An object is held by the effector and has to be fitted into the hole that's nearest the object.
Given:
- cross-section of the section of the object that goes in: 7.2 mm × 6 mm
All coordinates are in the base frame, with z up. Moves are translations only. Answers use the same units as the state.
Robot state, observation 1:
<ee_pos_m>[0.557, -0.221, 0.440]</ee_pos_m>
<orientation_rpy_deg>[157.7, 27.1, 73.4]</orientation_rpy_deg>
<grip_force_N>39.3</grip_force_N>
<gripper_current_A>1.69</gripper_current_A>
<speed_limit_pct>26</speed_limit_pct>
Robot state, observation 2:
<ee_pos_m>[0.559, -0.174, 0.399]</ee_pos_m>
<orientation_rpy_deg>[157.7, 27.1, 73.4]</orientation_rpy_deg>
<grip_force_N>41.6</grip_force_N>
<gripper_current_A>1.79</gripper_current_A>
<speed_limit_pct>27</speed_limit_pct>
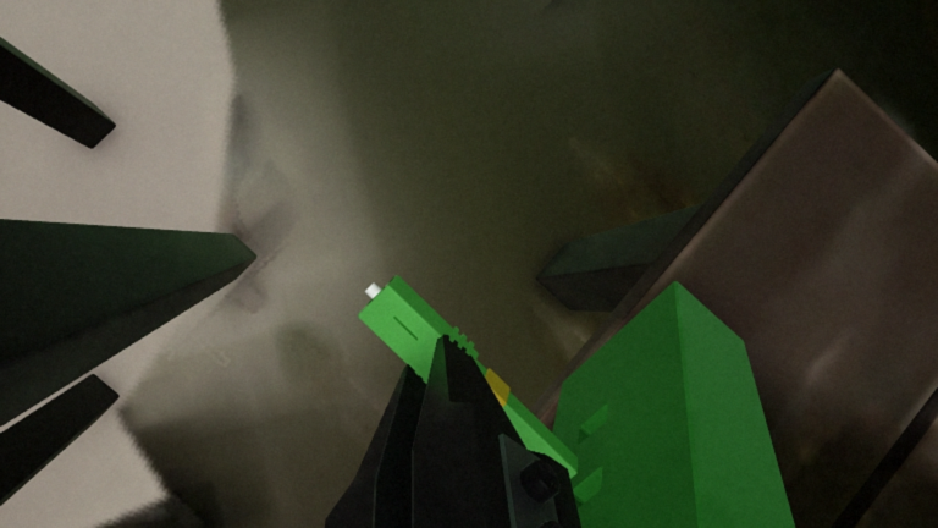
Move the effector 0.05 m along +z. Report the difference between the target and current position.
[0.000, 0.000, 0.050]
